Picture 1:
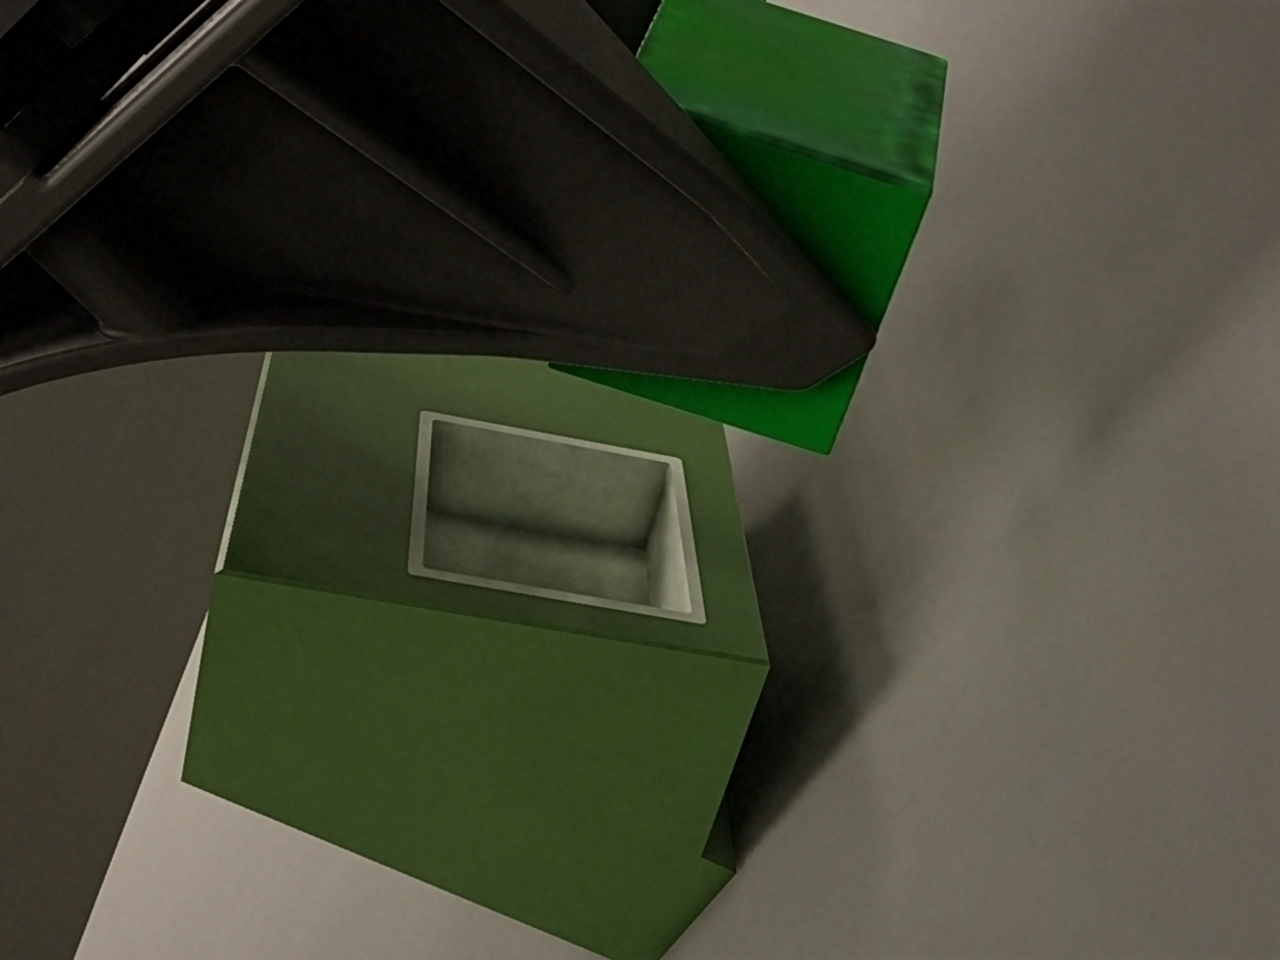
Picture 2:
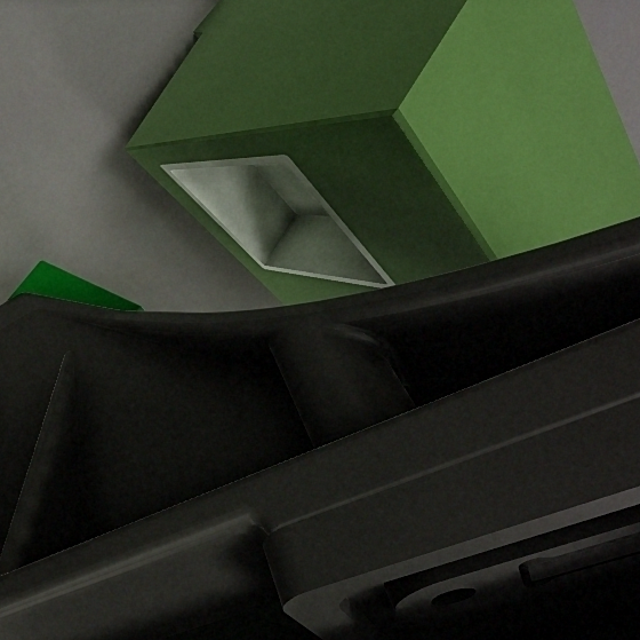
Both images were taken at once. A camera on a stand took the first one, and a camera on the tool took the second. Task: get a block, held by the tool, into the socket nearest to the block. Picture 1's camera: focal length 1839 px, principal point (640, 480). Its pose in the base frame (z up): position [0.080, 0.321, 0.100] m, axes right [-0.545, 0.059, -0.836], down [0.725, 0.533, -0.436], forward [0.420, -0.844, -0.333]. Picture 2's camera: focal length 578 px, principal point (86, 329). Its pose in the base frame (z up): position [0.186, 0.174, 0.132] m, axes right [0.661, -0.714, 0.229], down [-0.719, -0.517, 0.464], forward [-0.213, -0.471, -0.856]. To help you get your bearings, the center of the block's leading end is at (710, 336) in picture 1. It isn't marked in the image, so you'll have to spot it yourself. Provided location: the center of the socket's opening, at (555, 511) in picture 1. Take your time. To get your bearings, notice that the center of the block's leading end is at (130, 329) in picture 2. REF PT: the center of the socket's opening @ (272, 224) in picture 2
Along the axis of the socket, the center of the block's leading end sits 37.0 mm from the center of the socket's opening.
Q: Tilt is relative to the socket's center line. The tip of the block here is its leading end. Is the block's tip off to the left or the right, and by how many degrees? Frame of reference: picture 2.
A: The right, 5°
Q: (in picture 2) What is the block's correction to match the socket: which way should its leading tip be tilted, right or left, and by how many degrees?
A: Left, 5 degrees
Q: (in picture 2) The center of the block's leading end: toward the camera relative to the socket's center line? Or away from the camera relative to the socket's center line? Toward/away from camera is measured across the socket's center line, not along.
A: away
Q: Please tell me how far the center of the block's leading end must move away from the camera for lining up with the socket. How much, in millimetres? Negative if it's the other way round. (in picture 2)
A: -5.5
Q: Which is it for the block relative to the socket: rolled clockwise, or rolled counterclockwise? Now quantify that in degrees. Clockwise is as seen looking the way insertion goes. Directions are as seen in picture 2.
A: clockwise, 13°
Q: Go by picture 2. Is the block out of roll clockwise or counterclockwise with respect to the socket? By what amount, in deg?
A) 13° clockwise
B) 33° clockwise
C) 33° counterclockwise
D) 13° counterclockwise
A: A
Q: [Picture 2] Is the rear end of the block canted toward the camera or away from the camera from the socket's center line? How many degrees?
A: toward, 4°
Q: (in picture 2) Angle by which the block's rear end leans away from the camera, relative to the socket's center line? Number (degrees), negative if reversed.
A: -4
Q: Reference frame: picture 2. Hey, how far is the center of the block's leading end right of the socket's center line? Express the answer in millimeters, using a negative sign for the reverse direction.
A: -14.0
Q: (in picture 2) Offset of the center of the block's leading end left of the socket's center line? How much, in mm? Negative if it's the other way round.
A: 14.0
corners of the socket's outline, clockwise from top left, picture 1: (432, 418), (670, 463), (691, 613), (422, 567)
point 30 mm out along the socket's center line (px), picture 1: (604, 334)
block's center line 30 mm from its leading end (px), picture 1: (774, 140)
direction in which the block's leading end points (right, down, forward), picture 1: [-0.24, 0.77, 0.59]
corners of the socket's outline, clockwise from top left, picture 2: (169, 170), (285, 162), (388, 284), (264, 265)
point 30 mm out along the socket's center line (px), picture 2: (201, 334)
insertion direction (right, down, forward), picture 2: [0.55, -0.83, 0.07]
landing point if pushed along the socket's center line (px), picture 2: (215, 200)
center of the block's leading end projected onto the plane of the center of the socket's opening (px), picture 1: (641, 558)
